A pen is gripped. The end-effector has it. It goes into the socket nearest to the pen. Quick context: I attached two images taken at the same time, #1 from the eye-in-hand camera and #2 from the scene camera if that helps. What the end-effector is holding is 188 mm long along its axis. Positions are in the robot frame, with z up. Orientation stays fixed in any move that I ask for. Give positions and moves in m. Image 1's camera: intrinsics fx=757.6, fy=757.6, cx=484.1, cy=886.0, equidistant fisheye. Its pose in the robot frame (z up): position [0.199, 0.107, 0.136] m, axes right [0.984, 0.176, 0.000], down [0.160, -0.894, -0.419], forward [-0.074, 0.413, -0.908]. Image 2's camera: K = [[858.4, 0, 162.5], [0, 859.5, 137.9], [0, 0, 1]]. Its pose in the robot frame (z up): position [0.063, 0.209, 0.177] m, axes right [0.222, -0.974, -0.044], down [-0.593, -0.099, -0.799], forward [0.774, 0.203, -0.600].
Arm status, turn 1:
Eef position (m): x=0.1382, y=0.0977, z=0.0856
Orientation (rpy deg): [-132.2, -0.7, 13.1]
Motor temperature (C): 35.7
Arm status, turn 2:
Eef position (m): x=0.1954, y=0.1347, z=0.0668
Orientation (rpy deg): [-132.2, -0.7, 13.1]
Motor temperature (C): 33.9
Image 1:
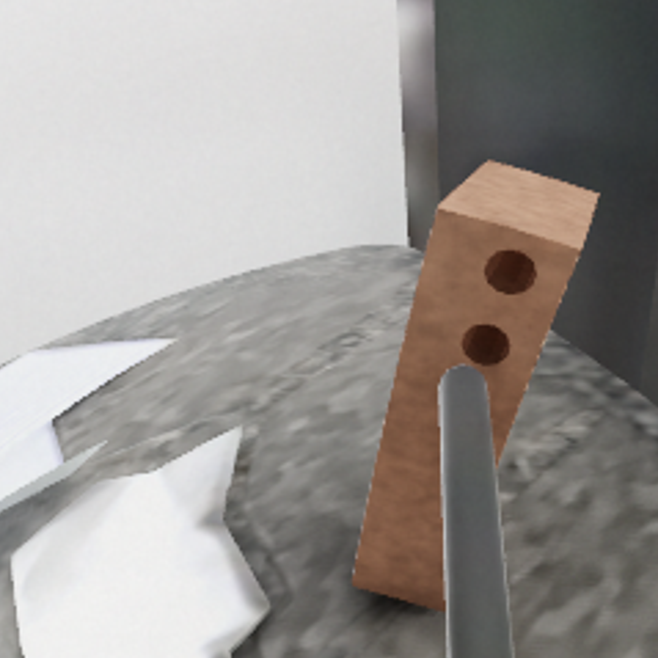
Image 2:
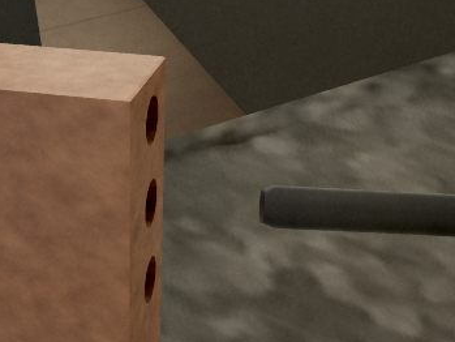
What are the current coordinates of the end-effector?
x=0.1954, y=0.1347, z=0.0668
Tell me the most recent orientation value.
[-132.2, -0.7, 13.1]
